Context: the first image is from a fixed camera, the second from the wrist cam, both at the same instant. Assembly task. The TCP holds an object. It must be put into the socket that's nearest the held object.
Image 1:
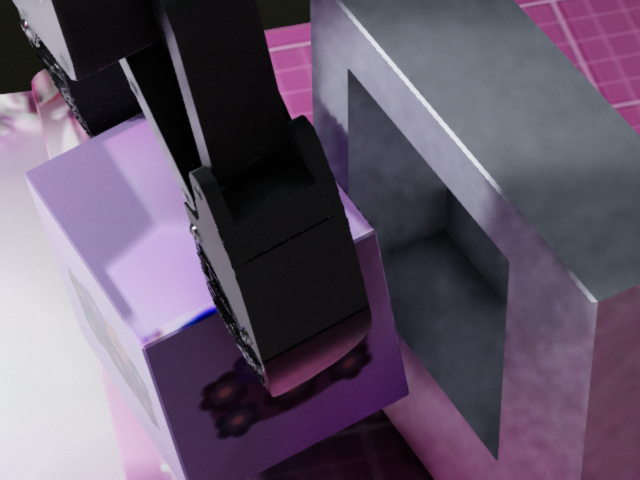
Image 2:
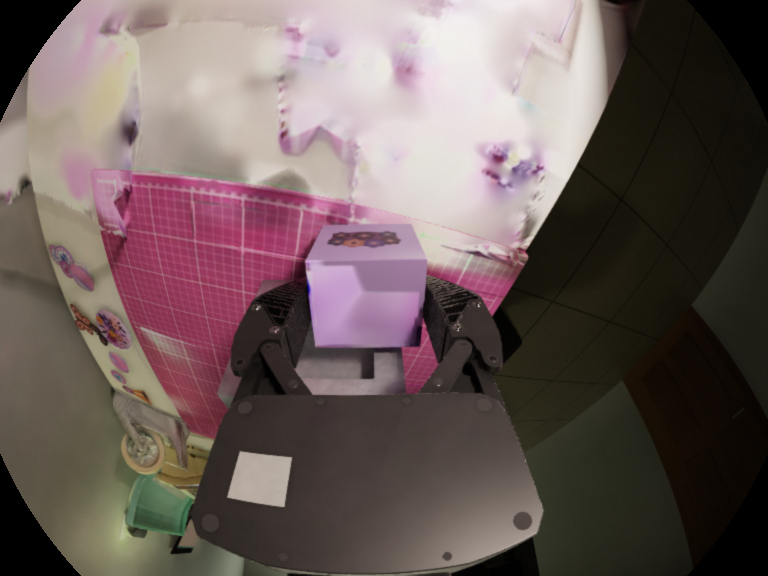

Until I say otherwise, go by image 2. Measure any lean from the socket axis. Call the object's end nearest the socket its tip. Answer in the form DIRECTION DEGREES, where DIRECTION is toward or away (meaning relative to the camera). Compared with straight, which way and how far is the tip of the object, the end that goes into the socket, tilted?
toward 8.6

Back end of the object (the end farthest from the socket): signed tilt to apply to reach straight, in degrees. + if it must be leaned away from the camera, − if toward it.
-8.6°

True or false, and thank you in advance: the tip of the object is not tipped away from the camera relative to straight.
True

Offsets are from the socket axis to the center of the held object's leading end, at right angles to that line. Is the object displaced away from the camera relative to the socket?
Yes

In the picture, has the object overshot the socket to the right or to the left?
It has overshot to the right.
